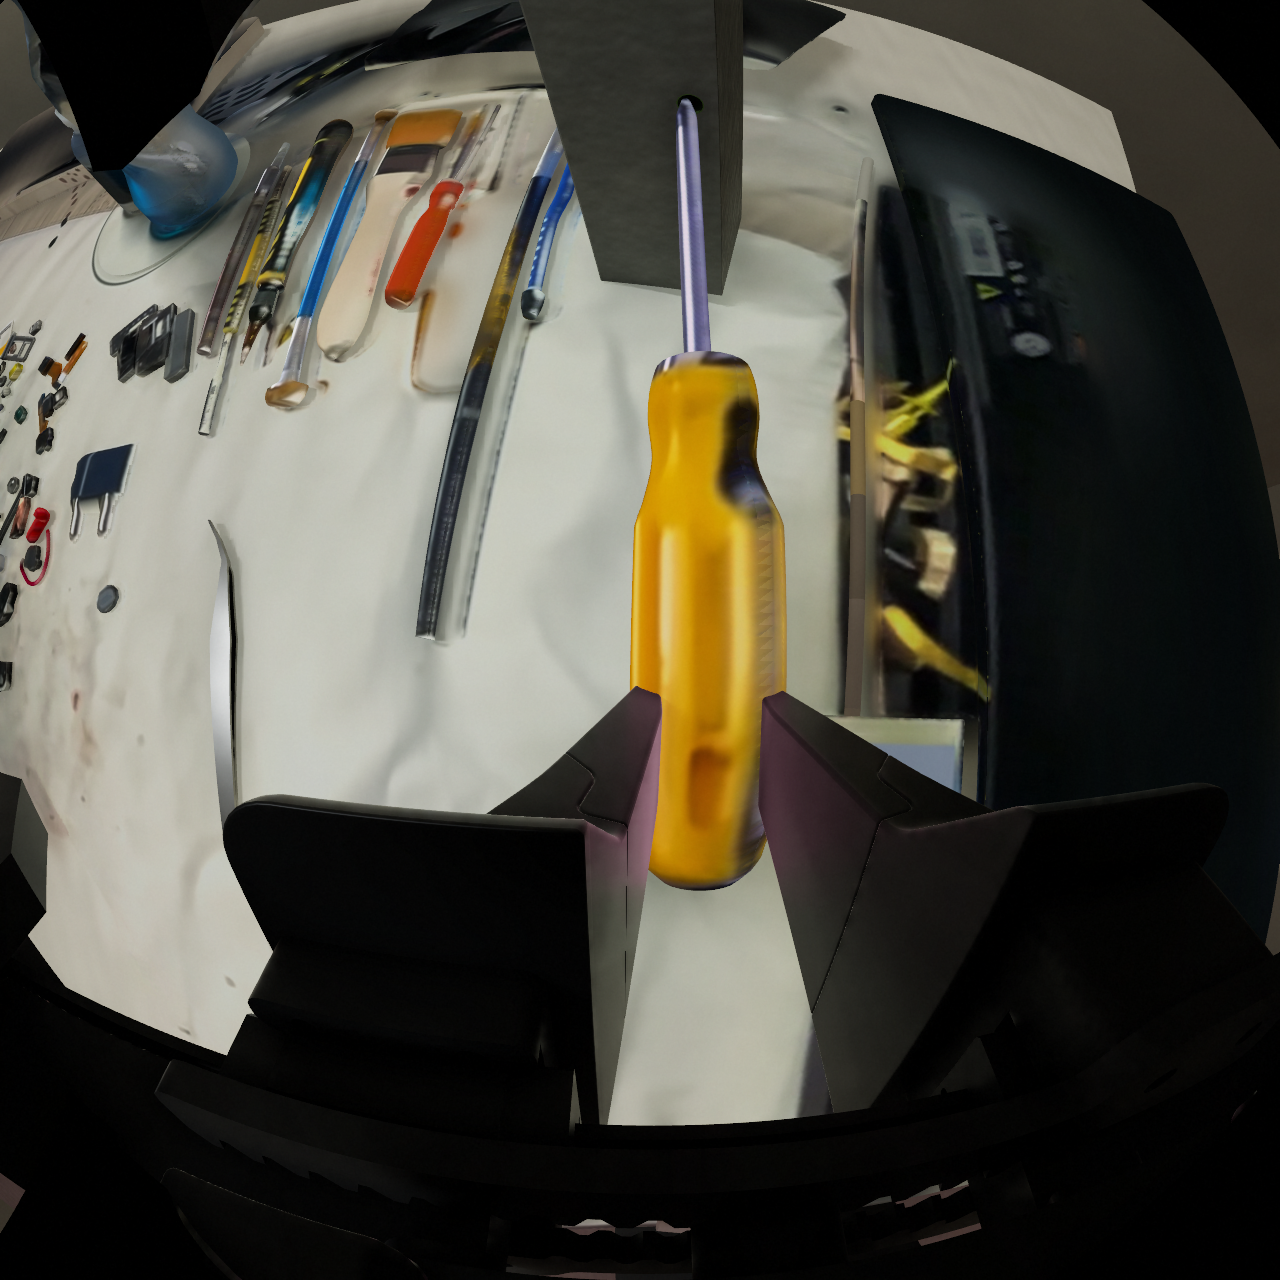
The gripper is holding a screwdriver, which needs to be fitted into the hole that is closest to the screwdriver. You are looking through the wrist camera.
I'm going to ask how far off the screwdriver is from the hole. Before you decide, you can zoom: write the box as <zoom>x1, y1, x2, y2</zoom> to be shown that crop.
<zoom>580, 30, 750, 200</zoom>
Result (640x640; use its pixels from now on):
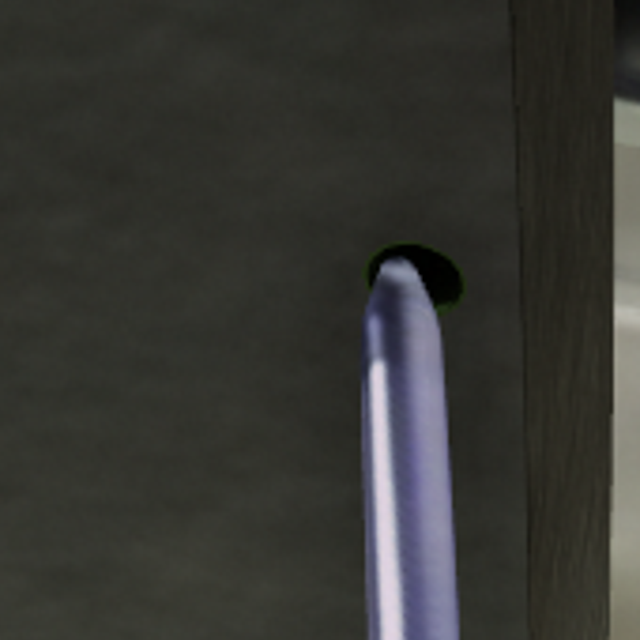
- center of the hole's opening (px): (414, 280)
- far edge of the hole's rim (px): (401, 312)
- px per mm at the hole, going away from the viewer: 10.5
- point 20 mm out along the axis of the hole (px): (354, 435)
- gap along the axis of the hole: 0.53 cm
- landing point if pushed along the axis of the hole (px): (413, 230)
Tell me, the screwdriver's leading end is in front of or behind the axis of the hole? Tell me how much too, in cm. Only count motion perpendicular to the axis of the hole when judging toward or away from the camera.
0.44 cm in front
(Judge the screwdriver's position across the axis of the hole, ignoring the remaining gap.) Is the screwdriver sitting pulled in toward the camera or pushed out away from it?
Pulled in toward the camera, 4.4 mm.
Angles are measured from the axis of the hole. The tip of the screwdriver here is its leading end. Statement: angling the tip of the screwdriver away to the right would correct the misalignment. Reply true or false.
true
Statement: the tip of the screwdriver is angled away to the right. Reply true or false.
false
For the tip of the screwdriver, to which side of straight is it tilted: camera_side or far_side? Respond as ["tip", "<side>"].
["tip", "camera_side"]
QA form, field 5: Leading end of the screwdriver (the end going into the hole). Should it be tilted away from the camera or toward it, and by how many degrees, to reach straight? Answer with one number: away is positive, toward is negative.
2°
